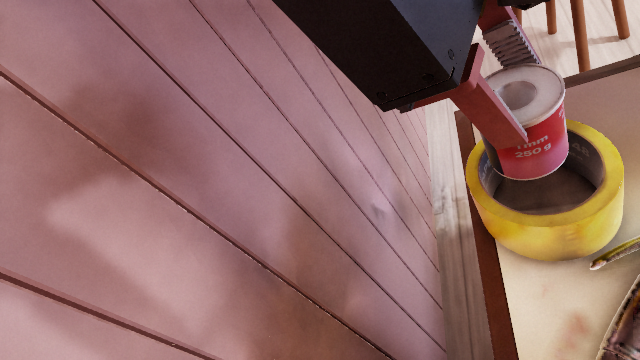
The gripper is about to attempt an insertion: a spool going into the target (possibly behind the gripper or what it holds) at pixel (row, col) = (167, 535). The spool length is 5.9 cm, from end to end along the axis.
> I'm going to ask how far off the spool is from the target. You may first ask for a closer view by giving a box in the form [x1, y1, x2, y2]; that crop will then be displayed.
[420, 70, 640, 290]
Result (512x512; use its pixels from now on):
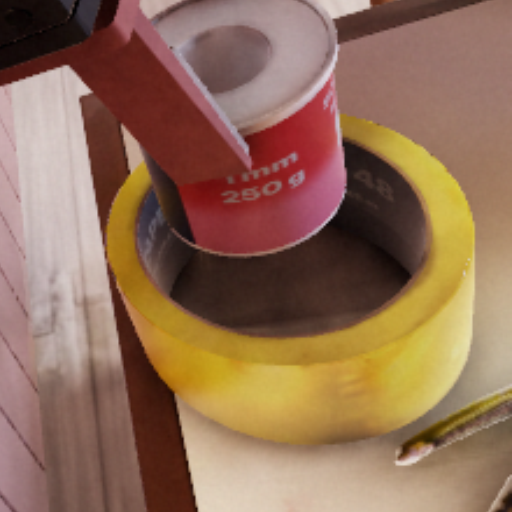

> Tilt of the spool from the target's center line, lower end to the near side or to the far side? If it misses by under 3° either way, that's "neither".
neither

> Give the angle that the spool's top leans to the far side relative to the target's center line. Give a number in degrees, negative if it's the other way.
-1

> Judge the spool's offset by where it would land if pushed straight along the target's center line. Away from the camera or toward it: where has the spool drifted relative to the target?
Away from it
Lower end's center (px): [249, 189]
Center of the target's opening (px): [269, 226]
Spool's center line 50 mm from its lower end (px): [222, 79]
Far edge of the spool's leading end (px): [236, 129]
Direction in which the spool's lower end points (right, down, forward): [0.50, 0.56, 0.66]
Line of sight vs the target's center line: 38°
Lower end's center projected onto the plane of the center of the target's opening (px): [252, 203]
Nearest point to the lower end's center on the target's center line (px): [266, 212]
